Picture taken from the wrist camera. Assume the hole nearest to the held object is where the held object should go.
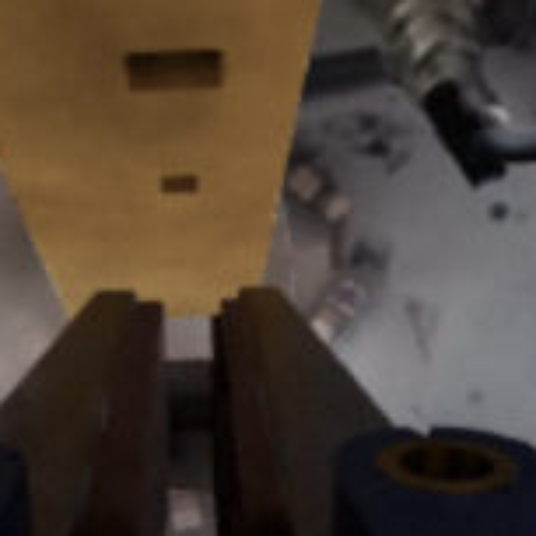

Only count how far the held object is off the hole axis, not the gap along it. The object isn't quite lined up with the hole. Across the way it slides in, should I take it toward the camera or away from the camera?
toward
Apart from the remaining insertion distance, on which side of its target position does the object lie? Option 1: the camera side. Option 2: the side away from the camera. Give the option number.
2
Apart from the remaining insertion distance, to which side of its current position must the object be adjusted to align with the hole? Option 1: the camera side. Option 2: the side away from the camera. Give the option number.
1
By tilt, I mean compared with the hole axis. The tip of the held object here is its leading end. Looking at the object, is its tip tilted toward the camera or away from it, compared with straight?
toward
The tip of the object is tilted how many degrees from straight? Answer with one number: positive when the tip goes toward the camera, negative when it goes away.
+4°
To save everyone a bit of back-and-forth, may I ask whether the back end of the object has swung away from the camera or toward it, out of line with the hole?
Away
